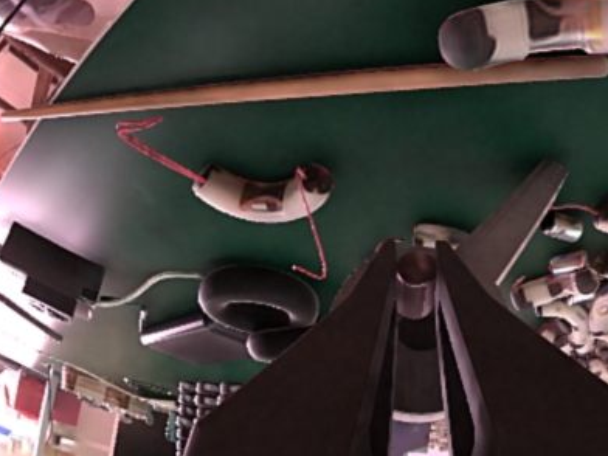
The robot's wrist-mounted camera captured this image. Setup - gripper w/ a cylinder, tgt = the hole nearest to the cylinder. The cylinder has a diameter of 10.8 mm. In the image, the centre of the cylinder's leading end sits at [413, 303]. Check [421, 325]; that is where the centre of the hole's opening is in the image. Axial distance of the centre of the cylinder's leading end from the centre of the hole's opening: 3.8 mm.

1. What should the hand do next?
Tilt the cylinder's tail end 9° toward the viewer, pivoting on its leading end. Shift the cylinder 3 mm to the right and 5 mm toward the viewer. Then slide it straight in.
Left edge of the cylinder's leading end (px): [394, 299]
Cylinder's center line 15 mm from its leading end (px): [417, 274]
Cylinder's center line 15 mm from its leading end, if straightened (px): [417, 282]
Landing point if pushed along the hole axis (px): [413, 307]
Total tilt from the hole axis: 9°
